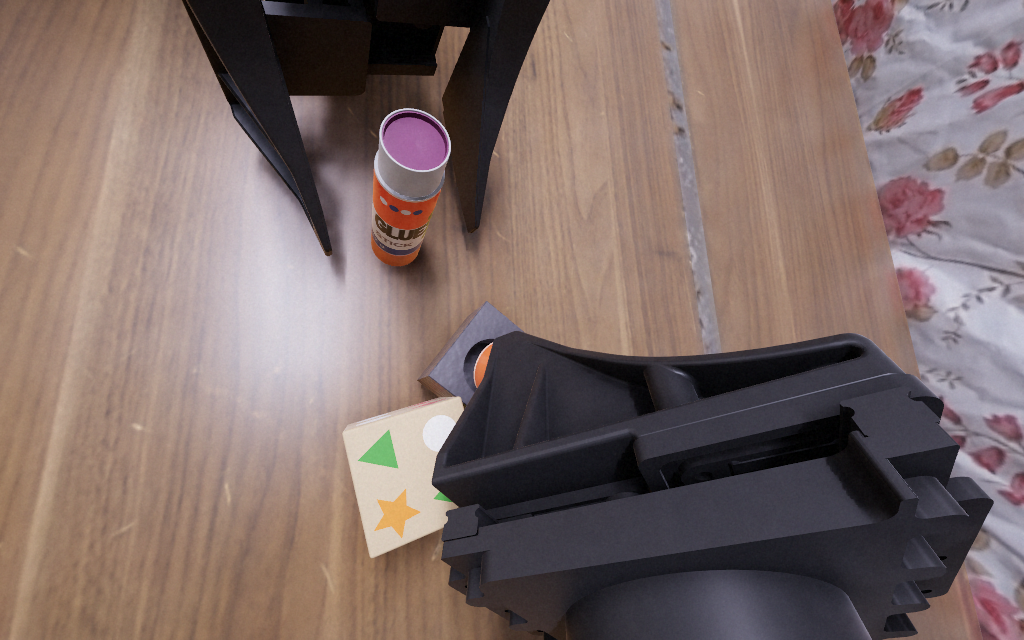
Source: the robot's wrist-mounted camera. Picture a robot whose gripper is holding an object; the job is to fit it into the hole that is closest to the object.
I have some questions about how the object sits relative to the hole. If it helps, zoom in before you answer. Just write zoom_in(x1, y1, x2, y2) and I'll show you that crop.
zoom_in(450, 320, 560, 430)
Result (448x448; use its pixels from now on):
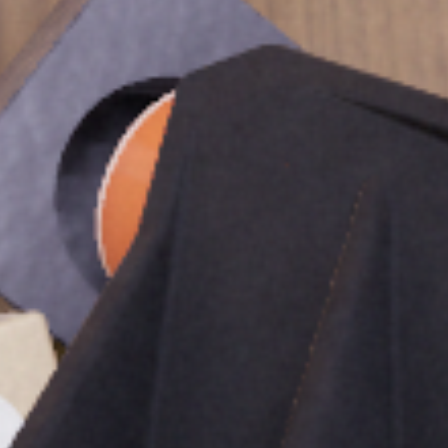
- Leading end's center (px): [195, 198]
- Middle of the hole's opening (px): [173, 197]
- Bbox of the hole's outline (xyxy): [55, 76, 285, 320]
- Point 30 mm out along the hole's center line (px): [264, 173]
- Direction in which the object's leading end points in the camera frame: [-0.64, -0.17, 0.75]
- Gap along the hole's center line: 8.3 mm
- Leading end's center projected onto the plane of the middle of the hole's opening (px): [172, 204]
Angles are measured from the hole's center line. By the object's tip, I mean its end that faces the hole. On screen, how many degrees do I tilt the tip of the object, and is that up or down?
24°, down
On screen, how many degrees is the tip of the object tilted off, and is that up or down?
24°, up
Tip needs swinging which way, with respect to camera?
Away from the camera.
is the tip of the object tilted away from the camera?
no
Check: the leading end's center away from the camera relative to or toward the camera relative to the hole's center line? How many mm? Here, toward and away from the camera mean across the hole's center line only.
Toward, 0.3 mm
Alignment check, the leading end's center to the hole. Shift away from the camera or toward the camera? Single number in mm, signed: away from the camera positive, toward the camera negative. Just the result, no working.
0.3
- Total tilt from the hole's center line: 29°
